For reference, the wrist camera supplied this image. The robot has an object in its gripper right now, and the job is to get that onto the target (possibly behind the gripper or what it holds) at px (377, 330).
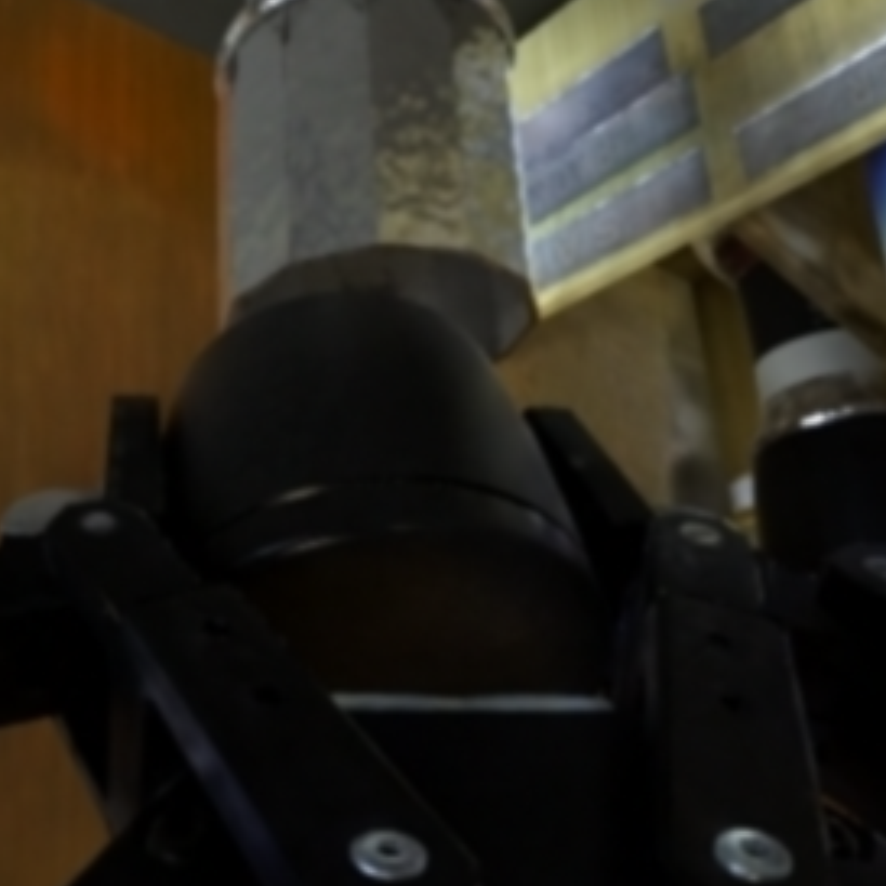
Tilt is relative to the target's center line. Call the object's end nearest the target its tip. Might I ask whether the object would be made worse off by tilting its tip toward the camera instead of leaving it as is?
No
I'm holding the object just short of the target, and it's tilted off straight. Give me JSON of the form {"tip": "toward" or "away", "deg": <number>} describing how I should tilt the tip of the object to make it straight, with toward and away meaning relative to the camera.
{"tip": "toward", "deg": 25}
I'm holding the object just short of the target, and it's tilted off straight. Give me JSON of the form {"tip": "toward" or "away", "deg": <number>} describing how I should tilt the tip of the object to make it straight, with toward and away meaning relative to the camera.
{"tip": "toward", "deg": 25}
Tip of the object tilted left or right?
Left
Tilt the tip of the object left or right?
Right
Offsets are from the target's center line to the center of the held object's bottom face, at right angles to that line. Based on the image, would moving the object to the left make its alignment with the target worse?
Yes
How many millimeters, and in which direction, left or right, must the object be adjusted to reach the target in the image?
8.1 mm, right
